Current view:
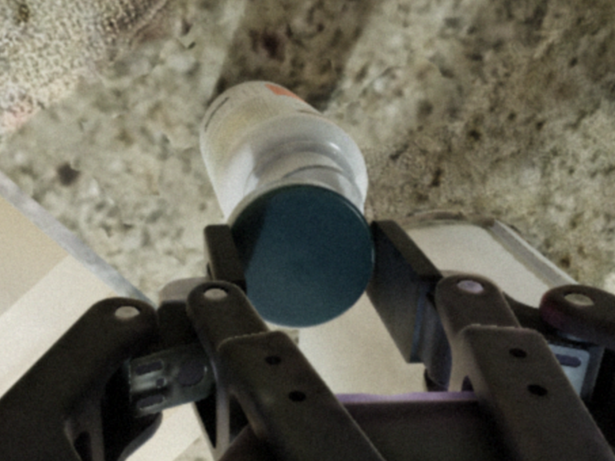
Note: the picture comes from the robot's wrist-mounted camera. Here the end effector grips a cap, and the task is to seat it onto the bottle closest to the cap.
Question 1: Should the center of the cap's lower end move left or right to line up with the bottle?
right
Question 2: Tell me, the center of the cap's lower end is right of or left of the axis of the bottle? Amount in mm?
left, 9.5 mm
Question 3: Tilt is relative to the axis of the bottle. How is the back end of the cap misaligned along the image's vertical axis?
Tilted up
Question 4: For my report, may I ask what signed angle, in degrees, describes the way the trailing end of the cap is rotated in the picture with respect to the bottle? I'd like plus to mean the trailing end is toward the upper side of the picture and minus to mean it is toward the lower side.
+9°
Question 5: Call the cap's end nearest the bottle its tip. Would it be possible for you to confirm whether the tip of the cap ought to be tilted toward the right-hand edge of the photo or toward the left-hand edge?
It ought to be tilted toward the left-hand edge.
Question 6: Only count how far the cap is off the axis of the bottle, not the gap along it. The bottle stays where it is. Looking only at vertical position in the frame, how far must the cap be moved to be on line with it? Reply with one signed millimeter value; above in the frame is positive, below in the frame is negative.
+4.2 mm
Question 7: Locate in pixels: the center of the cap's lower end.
(291, 246)
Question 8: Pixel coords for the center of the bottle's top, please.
(312, 214)
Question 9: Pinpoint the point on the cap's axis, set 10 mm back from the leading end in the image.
(297, 256)
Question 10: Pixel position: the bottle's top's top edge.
(317, 164)
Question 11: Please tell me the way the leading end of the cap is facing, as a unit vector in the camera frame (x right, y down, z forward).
[0.03, -0.22, 0.97]
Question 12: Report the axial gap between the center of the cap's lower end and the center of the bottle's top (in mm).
14.5 mm
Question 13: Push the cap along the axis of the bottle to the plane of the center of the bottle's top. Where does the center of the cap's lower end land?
(280, 227)
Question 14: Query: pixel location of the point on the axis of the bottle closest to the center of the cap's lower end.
(326, 232)
